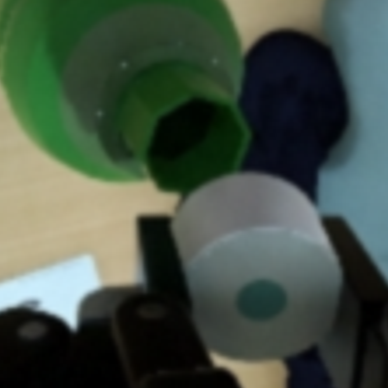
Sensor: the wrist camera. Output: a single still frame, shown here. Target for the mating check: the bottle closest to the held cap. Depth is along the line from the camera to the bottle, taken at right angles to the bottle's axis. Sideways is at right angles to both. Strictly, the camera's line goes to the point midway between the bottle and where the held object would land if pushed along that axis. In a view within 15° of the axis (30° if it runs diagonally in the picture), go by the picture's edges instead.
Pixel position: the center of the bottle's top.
[195, 145]
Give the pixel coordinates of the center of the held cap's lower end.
[242, 236]
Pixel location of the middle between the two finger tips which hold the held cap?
[235, 258]
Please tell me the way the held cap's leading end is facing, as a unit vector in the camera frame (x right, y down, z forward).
[0.02, -0.46, 0.89]
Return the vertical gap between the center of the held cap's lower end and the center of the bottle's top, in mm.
15.8
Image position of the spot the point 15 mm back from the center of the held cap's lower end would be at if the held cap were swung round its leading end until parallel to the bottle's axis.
[275, 275]
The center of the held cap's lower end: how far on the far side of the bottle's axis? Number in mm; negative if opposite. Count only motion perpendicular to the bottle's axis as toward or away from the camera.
13.7
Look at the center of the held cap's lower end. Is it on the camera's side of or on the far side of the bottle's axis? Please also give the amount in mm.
13.7 mm to the far side
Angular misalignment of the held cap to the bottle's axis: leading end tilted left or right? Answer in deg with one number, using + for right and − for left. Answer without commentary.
13.0
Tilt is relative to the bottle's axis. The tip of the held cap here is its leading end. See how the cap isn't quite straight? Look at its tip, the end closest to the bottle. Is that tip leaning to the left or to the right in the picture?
Right
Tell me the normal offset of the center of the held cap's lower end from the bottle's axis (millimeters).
14.5
